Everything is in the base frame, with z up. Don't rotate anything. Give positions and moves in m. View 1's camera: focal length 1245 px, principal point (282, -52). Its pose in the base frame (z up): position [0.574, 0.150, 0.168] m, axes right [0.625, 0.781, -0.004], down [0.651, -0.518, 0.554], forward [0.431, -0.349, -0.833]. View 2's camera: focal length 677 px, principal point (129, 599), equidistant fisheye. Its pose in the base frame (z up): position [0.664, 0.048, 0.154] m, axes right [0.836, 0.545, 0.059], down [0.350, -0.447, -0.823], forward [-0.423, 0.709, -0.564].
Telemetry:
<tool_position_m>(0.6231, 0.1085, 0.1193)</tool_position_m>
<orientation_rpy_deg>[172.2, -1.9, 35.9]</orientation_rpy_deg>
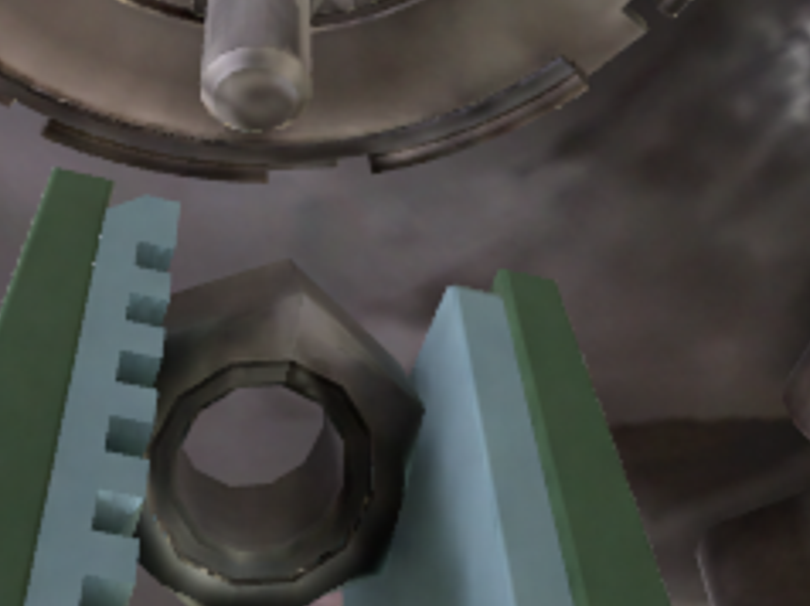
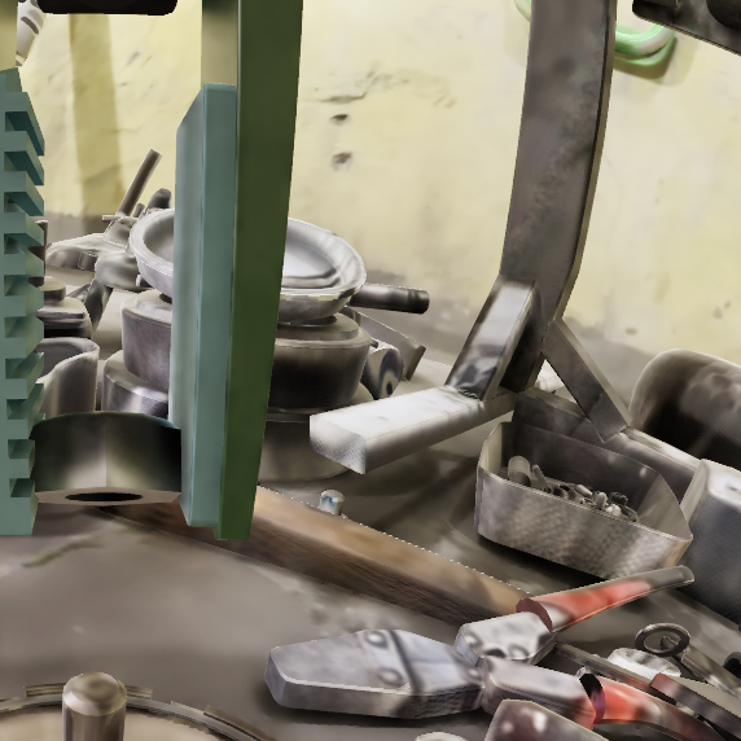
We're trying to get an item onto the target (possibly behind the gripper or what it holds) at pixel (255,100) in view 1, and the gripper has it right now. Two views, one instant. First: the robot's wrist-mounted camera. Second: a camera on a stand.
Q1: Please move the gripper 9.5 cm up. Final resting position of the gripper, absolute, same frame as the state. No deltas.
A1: (0.6231, 0.1085, 0.2143)

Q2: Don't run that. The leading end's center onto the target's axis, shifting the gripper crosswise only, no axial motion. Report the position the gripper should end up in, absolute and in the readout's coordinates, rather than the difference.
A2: (0.6231, 0.1082, 0.1193)

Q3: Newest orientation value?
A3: [172.2, -1.9, 35.9]
